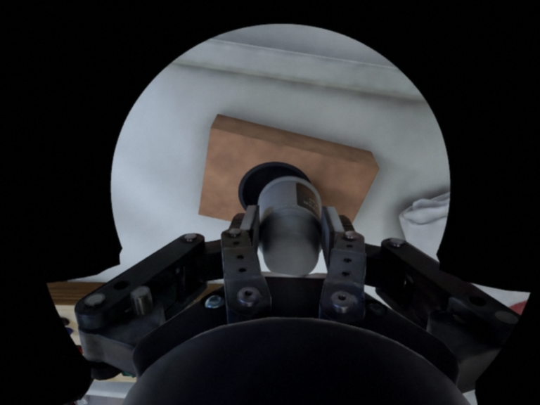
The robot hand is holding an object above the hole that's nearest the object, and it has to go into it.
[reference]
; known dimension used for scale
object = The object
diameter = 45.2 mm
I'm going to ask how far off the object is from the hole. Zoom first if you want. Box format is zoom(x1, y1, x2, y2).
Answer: zoom(190, 100, 430, 340)
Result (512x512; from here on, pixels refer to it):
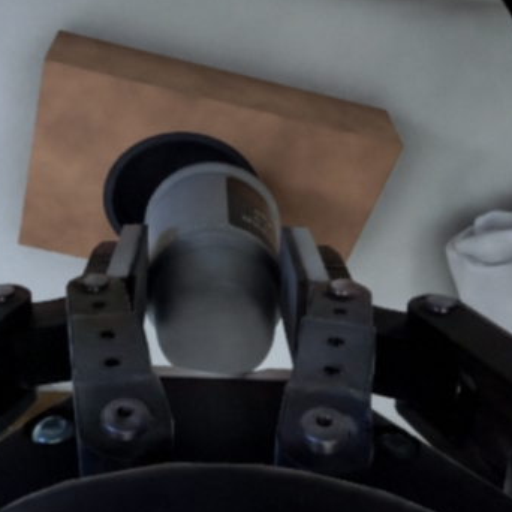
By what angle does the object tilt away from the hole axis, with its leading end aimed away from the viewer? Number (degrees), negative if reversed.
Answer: 13
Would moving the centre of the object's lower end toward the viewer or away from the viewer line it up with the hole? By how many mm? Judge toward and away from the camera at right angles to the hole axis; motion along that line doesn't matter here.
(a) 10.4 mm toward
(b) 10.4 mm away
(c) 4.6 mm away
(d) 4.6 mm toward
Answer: d
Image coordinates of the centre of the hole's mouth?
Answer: (182, 202)
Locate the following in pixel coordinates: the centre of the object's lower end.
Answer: (211, 224)
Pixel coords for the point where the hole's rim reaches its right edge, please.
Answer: (253, 204)
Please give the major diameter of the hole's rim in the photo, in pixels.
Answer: 142
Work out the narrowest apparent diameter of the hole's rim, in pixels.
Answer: 118
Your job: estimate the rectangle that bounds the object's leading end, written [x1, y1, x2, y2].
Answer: [145, 161, 278, 284]
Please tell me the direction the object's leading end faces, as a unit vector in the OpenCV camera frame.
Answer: [0.04, -0.37, 0.93]
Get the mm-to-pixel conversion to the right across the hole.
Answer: 2.9
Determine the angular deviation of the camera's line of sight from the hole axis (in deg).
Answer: 33
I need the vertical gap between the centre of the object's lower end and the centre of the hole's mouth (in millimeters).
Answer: 6.1
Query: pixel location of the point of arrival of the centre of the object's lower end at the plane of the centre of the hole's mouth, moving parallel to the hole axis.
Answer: (211, 214)
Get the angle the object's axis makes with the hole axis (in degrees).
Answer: 13
